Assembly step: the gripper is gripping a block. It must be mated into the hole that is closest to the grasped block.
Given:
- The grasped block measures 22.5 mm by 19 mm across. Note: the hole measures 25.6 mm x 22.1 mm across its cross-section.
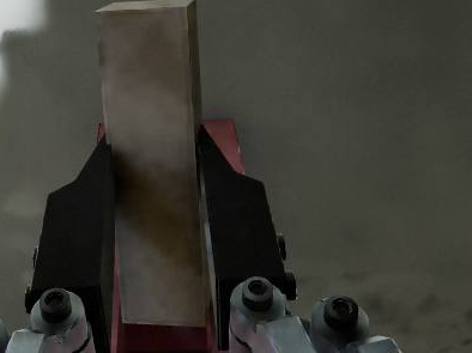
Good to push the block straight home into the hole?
No. Swing the block's tail end 16.8 degrees toward the camera, pivoting on its leading end. Turn it 9.1 degrees counterclockwise, as seen from its tail end. Shift the block 1.6 mm left. Then push it straight in.

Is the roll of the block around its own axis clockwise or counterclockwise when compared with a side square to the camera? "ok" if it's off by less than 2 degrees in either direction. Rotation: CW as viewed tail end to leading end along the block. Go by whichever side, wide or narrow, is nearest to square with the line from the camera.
Clockwise

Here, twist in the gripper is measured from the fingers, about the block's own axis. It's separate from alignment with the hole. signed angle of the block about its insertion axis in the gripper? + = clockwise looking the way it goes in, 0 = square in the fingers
+9.8°

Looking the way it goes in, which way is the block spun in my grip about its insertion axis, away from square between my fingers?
Clockwise
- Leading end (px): (168, 304)
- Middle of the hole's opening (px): (163, 318)
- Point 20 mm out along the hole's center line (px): (160, 266)
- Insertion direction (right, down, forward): [0.05, 0.88, 0.48]
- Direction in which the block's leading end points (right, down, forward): [0.07, 0.98, 0.20]
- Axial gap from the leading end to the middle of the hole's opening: 4.4 mm
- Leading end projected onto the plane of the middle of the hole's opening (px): (169, 315)
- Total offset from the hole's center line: 1.7 mm
